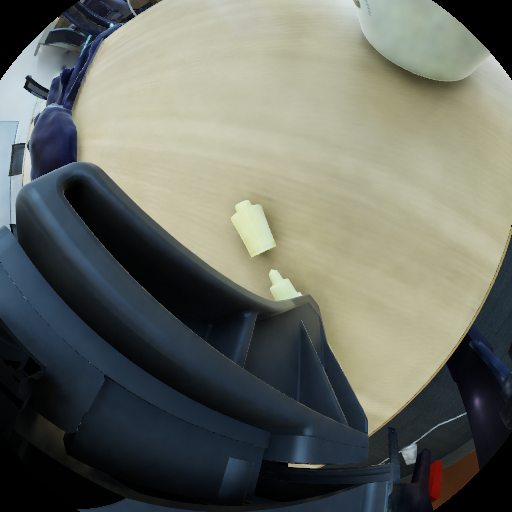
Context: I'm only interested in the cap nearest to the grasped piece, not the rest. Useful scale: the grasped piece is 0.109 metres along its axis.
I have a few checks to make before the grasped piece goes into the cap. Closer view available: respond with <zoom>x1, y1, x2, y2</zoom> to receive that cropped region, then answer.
<zoom>230, 230, 330, 330</zoom>
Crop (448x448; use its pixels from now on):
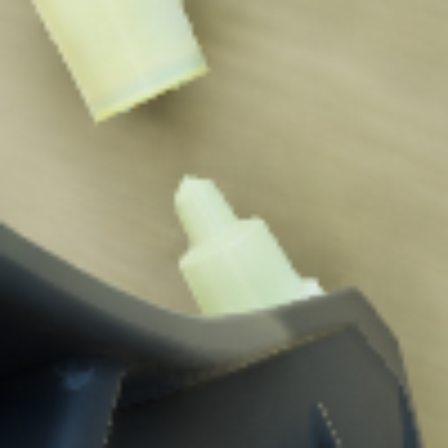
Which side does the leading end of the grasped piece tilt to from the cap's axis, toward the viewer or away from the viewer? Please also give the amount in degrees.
0.9 degrees away
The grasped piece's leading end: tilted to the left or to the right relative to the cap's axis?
left
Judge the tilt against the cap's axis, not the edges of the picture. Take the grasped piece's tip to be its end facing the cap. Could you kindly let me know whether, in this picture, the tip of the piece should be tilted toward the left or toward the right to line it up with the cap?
The tip should be tilted toward the right.
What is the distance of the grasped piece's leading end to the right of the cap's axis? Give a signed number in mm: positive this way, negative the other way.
-1
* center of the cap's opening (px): (152, 96)
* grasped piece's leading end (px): (183, 176)
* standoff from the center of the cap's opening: 10 mm
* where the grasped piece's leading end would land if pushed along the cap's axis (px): (147, 98)
